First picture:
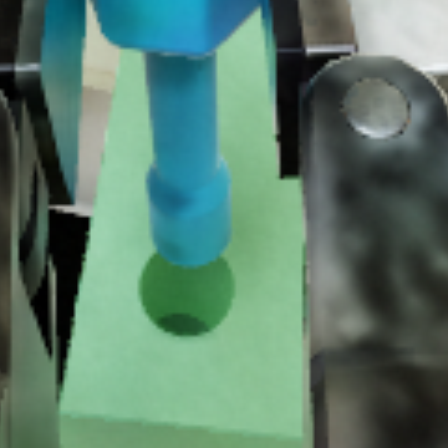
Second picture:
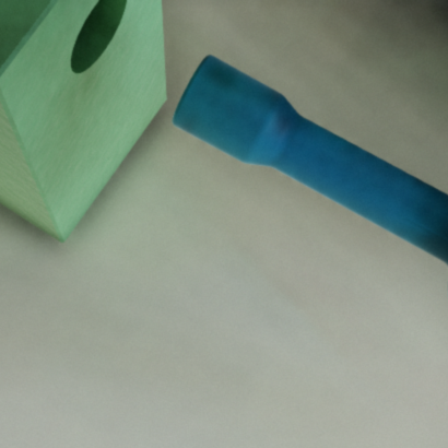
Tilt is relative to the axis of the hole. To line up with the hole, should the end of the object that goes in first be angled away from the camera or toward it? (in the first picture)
away
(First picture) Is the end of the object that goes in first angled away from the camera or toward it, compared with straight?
toward
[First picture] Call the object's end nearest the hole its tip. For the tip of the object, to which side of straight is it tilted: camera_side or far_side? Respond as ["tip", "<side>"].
["tip", "camera_side"]
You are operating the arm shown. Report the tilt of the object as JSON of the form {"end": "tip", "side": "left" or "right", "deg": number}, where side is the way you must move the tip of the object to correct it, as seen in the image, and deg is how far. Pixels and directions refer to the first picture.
{"end": "tip", "side": "left", "deg": 5}
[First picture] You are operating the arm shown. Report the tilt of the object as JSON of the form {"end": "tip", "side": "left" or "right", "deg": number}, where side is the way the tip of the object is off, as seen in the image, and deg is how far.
{"end": "tip", "side": "right", "deg": 5}
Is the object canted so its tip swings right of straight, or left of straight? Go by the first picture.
Right
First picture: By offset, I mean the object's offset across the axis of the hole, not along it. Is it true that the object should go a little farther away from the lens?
No
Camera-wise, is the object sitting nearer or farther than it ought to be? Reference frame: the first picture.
farther
